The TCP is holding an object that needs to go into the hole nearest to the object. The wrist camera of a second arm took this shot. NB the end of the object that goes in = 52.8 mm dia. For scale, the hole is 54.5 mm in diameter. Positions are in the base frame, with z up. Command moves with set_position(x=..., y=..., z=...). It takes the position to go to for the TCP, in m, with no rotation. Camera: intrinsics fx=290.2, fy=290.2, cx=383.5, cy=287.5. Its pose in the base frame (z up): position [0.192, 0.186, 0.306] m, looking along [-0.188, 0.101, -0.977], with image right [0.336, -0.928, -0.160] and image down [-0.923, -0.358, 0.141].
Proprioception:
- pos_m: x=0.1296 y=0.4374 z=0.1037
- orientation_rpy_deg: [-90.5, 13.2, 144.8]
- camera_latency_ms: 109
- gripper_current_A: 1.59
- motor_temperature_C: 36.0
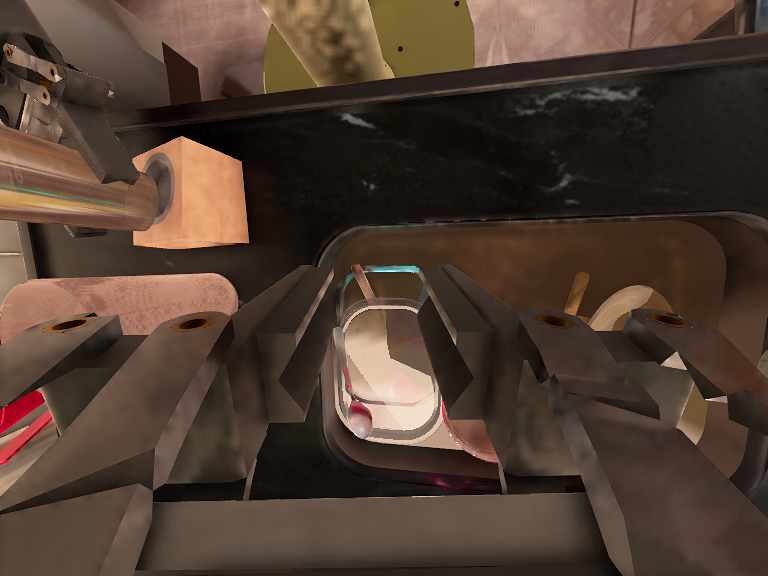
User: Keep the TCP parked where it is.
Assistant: set_position(x=0.1296, y=0.4374, z=0.1037)
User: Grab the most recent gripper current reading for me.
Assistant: 1.59 A
